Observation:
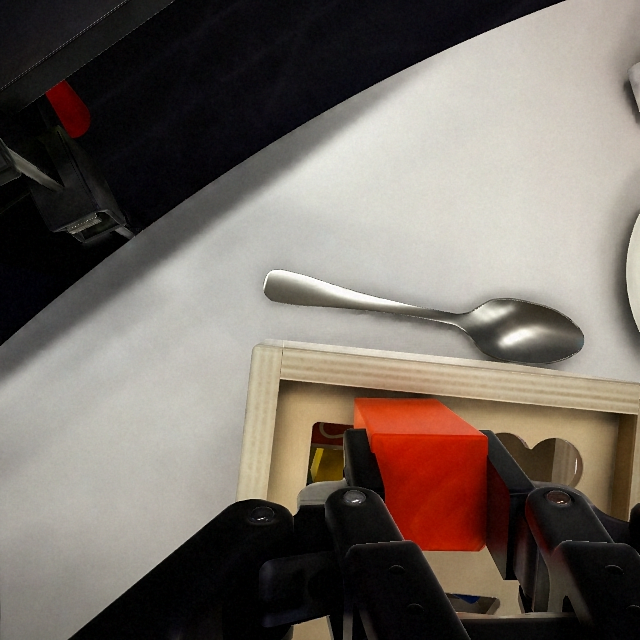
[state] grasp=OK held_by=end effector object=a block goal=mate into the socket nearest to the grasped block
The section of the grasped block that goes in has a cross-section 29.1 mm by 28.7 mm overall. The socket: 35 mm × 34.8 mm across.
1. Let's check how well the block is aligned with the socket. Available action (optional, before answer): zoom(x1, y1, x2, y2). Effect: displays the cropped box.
zoom(280, 300, 560, 580)
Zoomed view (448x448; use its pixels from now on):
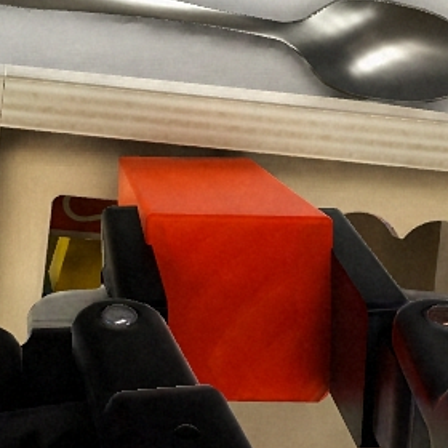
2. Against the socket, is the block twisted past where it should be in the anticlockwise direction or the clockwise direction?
anticlockwise
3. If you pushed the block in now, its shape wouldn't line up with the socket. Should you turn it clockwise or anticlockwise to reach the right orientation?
Turn it clockwise.
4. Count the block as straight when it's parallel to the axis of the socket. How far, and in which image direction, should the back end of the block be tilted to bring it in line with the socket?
3° to the right
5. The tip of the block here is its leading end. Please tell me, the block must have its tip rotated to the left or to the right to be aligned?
To the left.
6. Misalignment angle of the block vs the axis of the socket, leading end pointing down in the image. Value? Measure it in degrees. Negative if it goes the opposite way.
-2
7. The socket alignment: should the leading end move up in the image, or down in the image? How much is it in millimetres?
13 mm down
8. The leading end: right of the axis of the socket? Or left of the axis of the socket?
right
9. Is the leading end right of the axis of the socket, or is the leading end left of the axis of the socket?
right
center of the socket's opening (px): [124, 282]
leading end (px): [184, 223]
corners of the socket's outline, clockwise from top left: [52, 193], [211, 209], [195, 371], [35, 357]
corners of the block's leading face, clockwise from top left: [118, 155], [251, 156], [250, 290], [117, 290]
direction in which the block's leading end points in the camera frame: [-0.01, -0.02, 1.00]
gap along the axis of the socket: 1 mm
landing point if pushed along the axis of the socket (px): [183, 222]
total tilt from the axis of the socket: 4°
